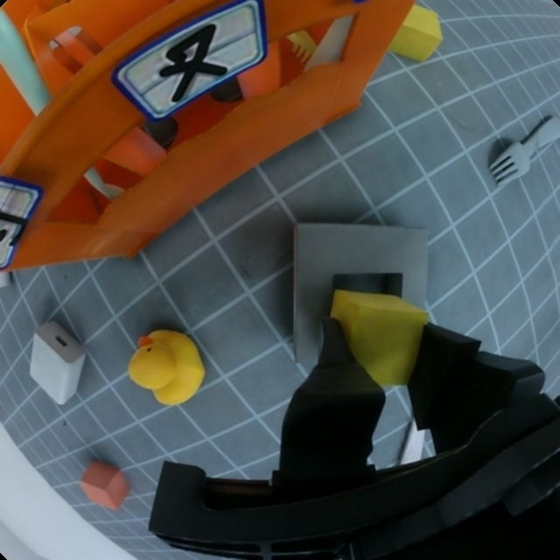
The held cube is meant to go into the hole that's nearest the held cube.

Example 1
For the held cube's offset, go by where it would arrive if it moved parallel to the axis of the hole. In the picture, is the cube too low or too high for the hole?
It's too low in the picture.

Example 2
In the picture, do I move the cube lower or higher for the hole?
Move it higher in the picture.

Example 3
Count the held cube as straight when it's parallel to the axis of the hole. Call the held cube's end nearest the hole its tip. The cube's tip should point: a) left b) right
b

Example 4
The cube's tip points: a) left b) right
a

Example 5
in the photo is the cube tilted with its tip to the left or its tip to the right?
left

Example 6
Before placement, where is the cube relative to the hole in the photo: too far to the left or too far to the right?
It's too far to the left.

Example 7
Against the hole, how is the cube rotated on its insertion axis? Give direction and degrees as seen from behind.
Clockwise 8°

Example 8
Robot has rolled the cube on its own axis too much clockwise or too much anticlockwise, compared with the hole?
clockwise

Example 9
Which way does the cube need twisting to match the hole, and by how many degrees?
Counterclockwise, 8°
